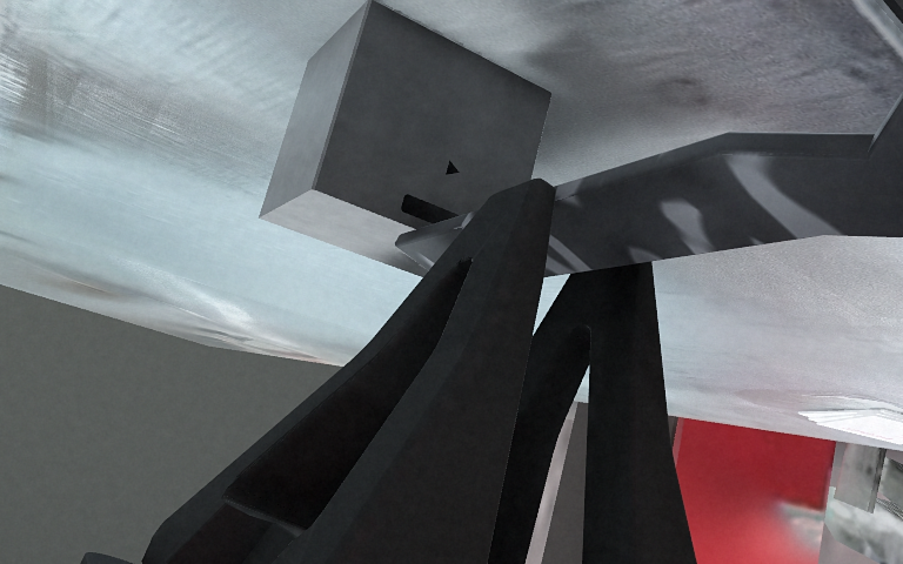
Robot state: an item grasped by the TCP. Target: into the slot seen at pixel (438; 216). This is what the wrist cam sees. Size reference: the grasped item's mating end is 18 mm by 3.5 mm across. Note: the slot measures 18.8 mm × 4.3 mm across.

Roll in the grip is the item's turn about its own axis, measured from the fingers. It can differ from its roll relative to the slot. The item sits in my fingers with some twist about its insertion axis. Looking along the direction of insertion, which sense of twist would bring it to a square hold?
Counterclockwise
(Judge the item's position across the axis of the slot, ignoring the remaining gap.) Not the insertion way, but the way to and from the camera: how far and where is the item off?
8.0 mm too close to the camera
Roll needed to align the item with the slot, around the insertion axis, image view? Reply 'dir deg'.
ccw 15.7
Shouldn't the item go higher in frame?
Yes
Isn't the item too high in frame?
No
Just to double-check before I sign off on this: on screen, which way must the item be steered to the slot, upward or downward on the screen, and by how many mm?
Upward, 9.4 mm
